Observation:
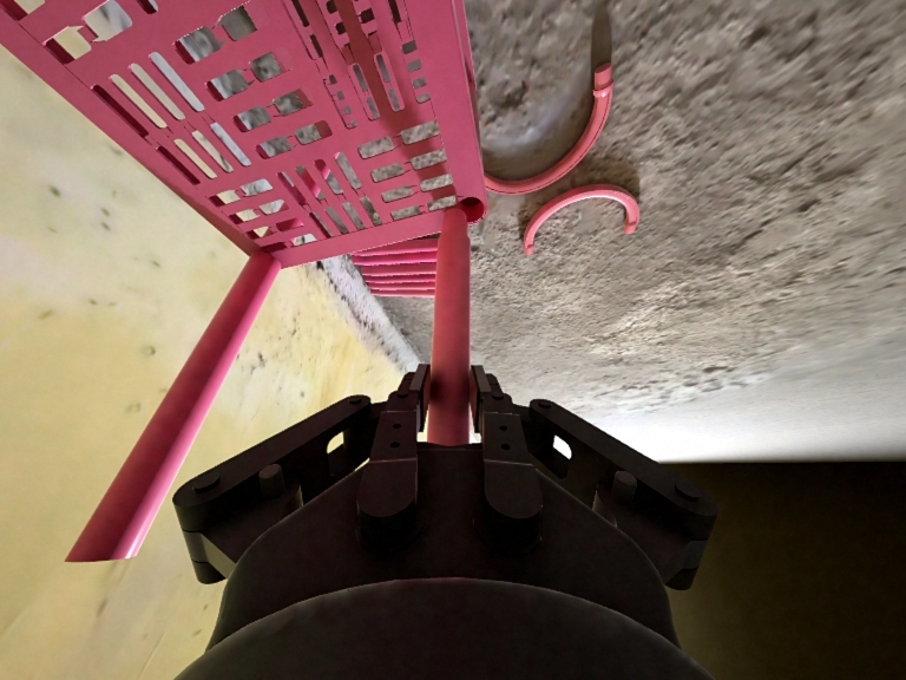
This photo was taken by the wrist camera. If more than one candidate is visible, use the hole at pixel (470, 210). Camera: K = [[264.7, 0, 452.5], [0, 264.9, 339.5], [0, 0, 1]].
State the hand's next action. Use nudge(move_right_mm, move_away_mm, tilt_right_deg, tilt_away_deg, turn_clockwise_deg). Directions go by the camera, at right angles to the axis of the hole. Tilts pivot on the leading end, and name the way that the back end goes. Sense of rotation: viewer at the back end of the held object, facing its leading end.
nudge(12.3, -2.8, 1, -11, 0)
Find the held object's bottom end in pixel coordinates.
x=454, y=217
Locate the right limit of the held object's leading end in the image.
x=466, y=217
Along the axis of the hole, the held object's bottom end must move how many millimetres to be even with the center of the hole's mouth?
5.0 mm
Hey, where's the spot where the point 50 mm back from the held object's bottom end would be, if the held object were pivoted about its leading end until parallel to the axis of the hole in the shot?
x=454, y=262
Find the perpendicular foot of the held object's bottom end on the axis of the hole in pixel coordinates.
x=470, y=213
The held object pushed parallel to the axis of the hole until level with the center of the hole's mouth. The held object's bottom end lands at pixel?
x=455, y=213
